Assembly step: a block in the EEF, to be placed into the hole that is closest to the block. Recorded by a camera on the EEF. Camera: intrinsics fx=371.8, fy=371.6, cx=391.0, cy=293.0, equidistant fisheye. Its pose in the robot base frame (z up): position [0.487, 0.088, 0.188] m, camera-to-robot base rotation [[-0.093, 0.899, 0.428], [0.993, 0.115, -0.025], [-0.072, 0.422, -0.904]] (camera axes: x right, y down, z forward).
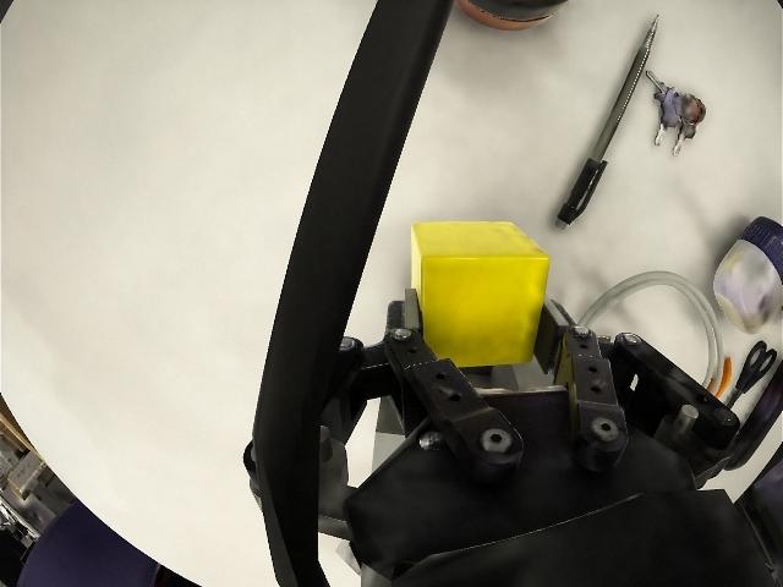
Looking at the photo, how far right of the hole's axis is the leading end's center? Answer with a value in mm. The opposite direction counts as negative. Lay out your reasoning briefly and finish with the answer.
Leading end at (467, 337), hole at (461, 355)
Gap along the axis ≈ 12.9 mm
Pushed straight in, it lands at (462, 359)
Its miss has a component of 1.3 px right
Scale that way ≈ 2.0 px/mm
Offset = 1.3 / 2.0 = 0.6 mm
=> 0.6
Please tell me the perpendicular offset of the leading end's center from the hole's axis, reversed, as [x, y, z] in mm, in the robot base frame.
[0.0, 0.1, -3.5]
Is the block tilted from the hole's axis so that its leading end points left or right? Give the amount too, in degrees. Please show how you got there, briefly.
Leading end at (467, 337)
30 mm back along its center line: (472, 279)
If it were straight, that would be at (479, 279)
The difference has a component of 7.2 px left
At about 2.26 px/mm, that's 7.2 / 2.26 = 3.2 mm
Its back end leans asin(3.2 / 30) = 6° that way, so its leading end points right
=> Right, 6°
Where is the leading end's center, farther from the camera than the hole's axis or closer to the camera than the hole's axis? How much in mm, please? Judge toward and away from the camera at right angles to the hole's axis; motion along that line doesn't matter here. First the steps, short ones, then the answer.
Leading end at (467, 337), hole at (461, 355)
Gap along the axis ≈ 12.9 mm
Pushed straight in, it lands at (462, 359)
Its miss has a component of 3.8 px closer to the camera
Scale that way ≈ 1.1 px/mm
Offset = 3.8 / 1.1 = 3.5 mm
=> Closer, 3.5 mm
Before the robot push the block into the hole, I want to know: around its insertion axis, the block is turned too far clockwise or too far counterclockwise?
Too far counterclockwise
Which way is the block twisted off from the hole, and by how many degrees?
Counterclockwise, 6°
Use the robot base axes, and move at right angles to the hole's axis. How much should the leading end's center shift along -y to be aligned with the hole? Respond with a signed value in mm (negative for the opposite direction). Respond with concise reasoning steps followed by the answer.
Move right ≈ -0.6 mm, along [0.00, 0.98, 0.22]
Move farther from the camera ≈ 3.5 mm, along [0.00, 0.22, -0.98]
y: -0.6 × 0.98 + 3.5 × 0.22 = 0.2 mm
=> -0.2
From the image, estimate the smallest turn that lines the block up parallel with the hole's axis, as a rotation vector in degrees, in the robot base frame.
[0, -1, -7]
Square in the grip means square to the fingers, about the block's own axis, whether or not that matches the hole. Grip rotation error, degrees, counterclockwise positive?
+3°
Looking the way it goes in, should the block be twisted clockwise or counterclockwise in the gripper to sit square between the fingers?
It should be twisted clockwise in the gripper.
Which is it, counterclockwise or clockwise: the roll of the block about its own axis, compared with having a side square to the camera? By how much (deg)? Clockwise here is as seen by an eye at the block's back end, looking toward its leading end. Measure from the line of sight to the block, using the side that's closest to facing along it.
Counterclockwise, 14°
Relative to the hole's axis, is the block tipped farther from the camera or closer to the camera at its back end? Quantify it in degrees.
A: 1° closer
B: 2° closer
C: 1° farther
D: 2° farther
B
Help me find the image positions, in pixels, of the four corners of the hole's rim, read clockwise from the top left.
(412, 324), (501, 334), (520, 391), (408, 381)
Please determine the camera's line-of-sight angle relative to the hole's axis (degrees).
57°
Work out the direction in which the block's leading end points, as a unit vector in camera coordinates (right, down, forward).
[0.02, 0.90, 0.44]
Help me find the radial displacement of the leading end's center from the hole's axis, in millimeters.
3.5 mm
